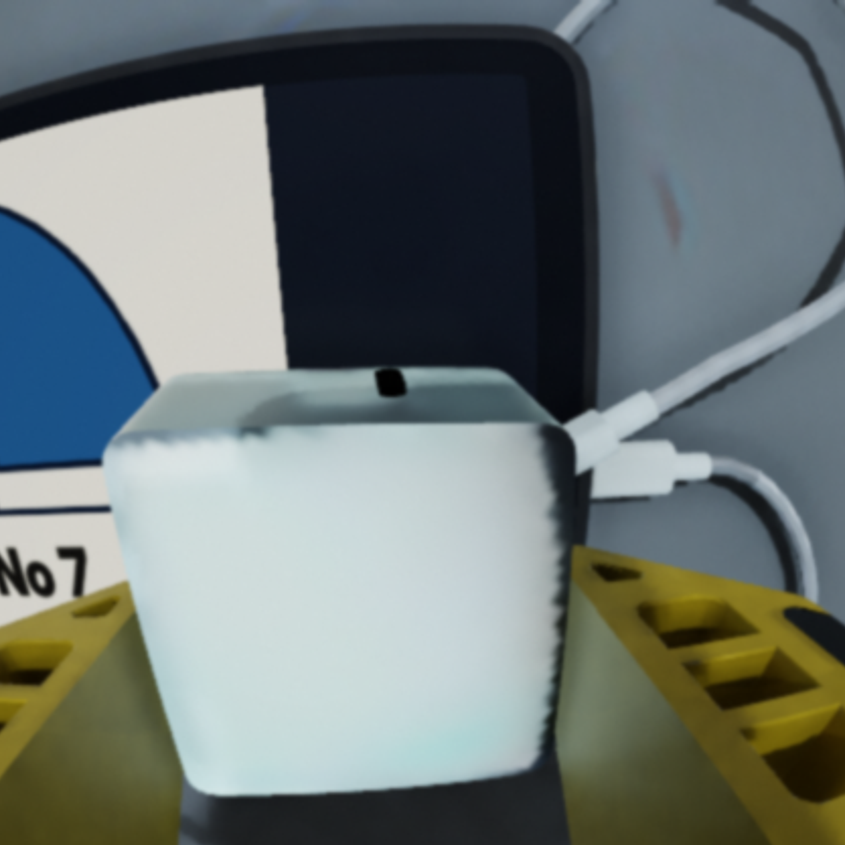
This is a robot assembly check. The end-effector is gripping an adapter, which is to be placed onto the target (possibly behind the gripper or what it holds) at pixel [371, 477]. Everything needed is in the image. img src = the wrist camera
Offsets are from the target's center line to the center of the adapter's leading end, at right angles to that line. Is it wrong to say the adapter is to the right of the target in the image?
Yes
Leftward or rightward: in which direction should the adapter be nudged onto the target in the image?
Rightward
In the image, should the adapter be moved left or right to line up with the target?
Right
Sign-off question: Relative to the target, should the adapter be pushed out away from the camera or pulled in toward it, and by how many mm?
In toward the camera, 0.6 mm
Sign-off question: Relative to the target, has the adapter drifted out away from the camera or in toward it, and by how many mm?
Out away from the camera, 0.6 mm
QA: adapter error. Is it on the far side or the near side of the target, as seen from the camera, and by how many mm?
Far side, 0.6 mm
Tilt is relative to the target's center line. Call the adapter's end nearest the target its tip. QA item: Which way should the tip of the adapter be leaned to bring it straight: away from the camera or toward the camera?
The tip should be leaned 2° away from the camera.
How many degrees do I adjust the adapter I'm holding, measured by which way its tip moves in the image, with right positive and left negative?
3°
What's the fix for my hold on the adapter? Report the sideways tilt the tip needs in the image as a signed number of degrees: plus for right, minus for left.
3°
